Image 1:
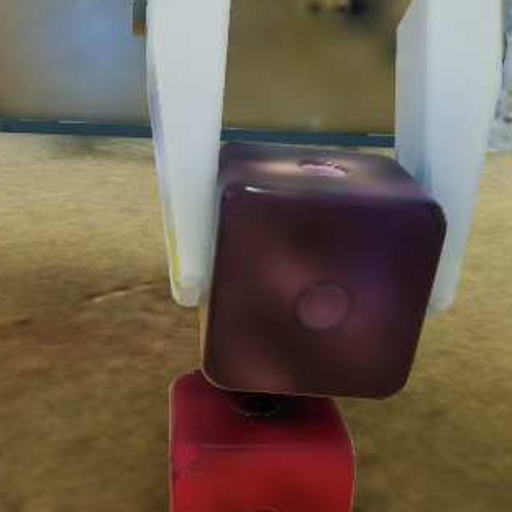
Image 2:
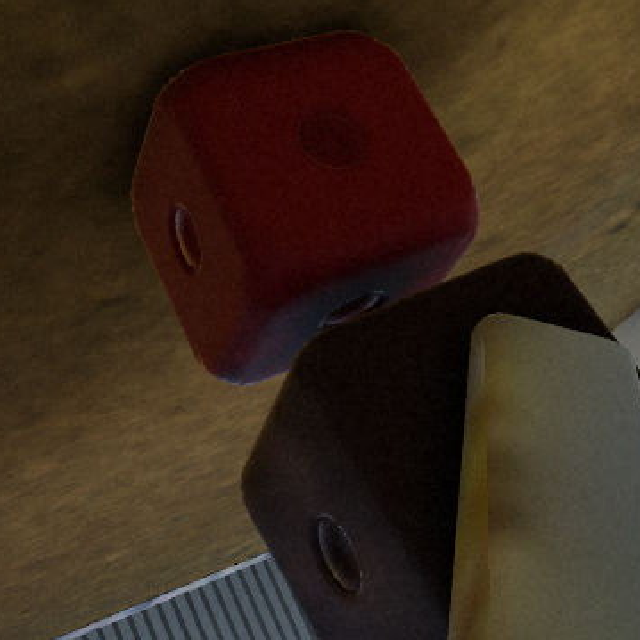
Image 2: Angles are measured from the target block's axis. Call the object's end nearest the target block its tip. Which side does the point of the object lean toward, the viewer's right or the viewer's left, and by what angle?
The viewer's left, 5°

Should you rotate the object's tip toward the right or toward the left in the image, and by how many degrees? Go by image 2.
Toward the right, 5°

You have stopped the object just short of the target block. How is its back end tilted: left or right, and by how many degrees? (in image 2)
Right, 5°

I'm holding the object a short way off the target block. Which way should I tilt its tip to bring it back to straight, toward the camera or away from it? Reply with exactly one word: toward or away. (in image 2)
toward

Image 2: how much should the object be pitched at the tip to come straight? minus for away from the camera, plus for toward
+3°

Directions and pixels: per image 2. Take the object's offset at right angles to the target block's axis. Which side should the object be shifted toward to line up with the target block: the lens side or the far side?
the far side

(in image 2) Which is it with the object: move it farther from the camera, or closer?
Move it farther from the camera, 7.5 mm.

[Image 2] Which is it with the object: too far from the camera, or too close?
Too close to the camera, 7.5 mm.
